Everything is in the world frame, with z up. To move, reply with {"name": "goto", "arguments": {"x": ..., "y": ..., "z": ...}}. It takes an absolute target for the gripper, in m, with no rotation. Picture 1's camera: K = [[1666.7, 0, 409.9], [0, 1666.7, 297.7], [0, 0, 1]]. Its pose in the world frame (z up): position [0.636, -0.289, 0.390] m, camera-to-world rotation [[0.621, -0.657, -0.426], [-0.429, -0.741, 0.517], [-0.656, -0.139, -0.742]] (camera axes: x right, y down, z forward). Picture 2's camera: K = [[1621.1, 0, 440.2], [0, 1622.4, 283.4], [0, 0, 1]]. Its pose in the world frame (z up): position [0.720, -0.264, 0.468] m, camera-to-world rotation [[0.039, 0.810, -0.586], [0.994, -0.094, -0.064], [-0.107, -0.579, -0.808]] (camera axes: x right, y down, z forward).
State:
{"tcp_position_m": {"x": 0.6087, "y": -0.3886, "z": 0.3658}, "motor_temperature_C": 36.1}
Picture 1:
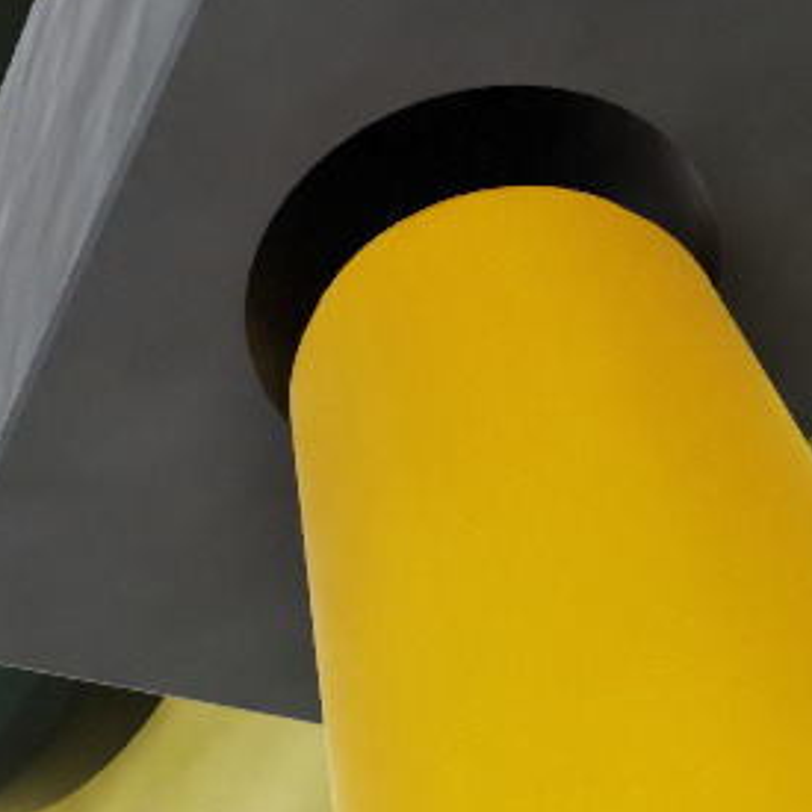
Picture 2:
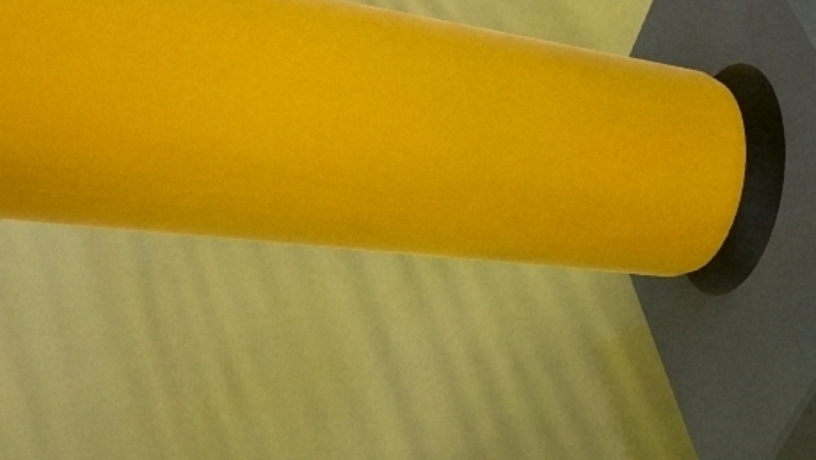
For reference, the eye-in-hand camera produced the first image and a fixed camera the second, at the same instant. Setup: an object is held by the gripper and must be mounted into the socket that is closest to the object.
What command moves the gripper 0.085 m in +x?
{"name": "goto", "arguments": {"x": 0.6937, "y": -0.3886, "z": 0.3658}}
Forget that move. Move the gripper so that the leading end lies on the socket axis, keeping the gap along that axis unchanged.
{"name": "goto", "arguments": {"x": 0.6104, "y": -0.3877, "z": 0.3675}}
